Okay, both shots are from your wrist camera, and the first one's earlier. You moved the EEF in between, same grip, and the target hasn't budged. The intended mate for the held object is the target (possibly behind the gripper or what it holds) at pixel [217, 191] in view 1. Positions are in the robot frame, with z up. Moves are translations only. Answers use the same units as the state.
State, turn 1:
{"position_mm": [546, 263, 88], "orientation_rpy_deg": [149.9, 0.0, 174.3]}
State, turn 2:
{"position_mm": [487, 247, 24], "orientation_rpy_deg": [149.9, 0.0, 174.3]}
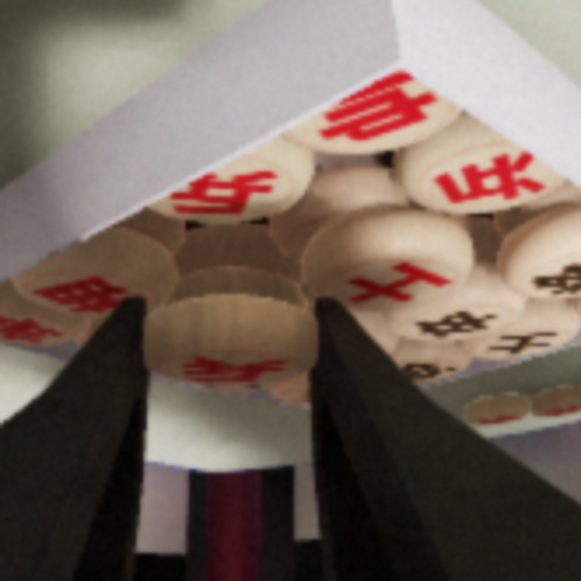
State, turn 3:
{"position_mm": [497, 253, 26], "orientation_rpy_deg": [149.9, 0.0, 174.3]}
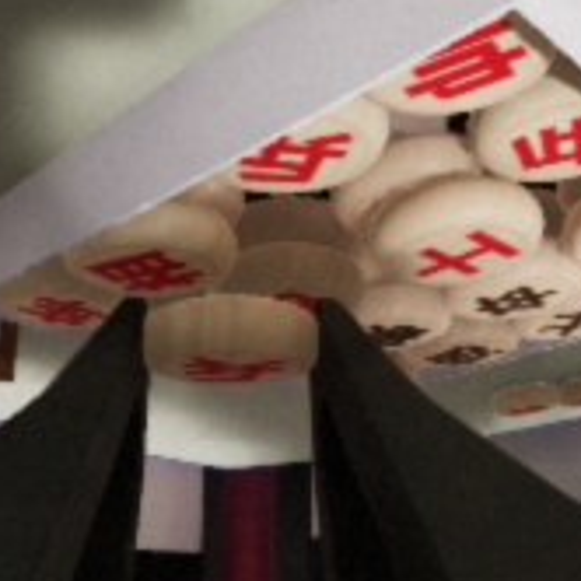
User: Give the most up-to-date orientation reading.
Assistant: [149.9, 0.0, 174.3]
